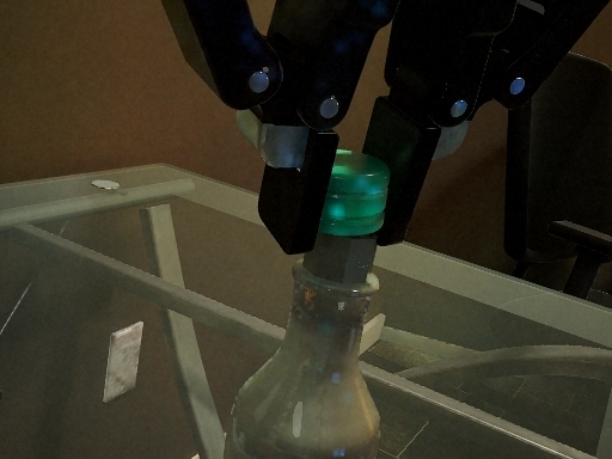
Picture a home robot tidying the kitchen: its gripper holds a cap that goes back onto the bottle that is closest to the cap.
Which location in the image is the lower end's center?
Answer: (336, 218)
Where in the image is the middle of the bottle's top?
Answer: (345, 227)
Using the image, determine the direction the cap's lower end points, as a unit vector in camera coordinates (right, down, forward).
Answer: [-0.11, 0.92, 0.37]
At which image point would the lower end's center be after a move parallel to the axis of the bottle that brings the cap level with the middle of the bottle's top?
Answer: (334, 230)
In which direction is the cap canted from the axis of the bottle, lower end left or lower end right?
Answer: right
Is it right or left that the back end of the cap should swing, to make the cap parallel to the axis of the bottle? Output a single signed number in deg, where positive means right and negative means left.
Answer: 4
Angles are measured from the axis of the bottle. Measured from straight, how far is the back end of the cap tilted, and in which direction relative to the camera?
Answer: 5°, toward the camera
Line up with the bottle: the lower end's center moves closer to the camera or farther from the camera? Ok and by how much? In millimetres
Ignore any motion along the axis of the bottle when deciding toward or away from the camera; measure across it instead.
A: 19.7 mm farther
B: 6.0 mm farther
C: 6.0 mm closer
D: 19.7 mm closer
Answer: B
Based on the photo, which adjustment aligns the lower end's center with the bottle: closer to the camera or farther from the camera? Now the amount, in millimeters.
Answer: farther, 6.0 mm
